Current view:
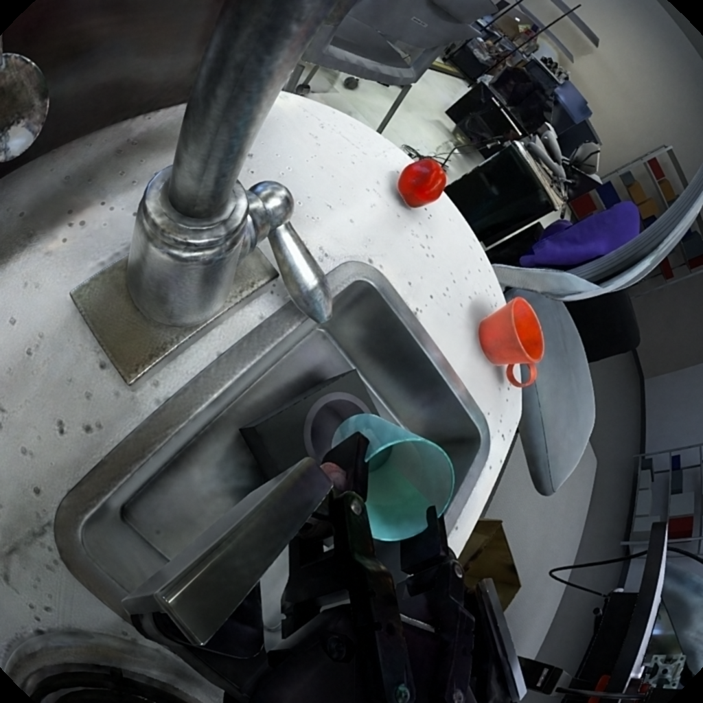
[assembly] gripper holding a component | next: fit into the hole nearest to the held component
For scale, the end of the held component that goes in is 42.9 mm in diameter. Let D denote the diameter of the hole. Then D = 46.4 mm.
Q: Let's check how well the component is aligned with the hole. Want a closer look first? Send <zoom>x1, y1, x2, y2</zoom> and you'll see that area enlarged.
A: <zoom>250, 310, 520, 580</zoom>
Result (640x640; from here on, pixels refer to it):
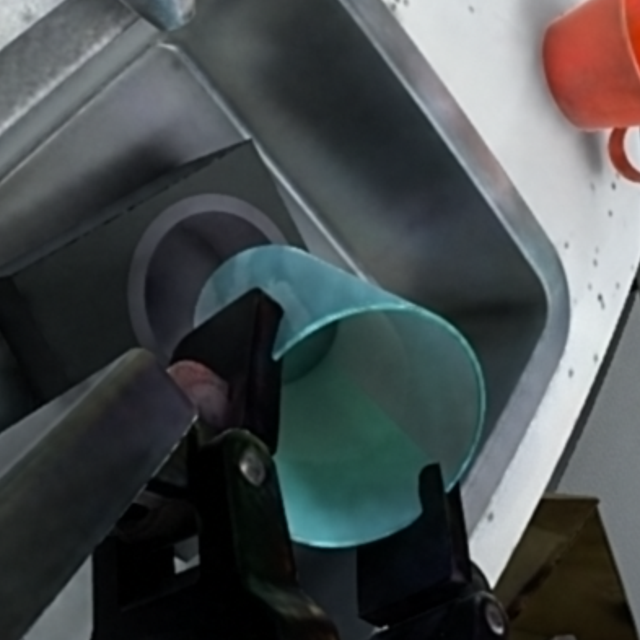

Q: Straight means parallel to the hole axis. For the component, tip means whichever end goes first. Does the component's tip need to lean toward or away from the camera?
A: It needs to lean toward the camera.

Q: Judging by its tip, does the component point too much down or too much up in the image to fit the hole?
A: up

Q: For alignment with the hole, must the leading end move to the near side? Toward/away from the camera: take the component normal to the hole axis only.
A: yes

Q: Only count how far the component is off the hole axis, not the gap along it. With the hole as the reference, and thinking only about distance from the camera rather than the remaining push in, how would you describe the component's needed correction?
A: Closer to the camera
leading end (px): (268, 318)
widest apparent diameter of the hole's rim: 170 px
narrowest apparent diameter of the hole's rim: 144 px
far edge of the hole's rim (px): (290, 292)
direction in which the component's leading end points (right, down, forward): [-0.24, -0.04, 0.97]
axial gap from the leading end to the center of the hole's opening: 18.8 mm
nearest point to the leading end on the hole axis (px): (259, 292)
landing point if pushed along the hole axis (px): (228, 319)
